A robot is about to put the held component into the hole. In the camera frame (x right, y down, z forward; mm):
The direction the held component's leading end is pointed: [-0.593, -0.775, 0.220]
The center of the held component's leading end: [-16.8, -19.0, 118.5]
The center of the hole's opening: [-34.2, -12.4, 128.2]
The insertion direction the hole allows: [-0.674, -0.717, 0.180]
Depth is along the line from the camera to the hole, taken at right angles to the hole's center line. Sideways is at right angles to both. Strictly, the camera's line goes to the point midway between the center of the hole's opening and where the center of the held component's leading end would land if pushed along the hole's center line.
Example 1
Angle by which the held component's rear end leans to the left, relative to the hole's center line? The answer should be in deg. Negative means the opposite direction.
6
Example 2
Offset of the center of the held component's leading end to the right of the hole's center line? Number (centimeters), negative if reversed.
1.66
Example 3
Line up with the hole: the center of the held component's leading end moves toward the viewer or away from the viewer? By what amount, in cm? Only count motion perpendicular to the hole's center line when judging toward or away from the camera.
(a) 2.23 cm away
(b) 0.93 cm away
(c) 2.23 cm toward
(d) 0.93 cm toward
b
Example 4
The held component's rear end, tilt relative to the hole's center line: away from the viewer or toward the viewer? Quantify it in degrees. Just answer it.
2 degrees toward
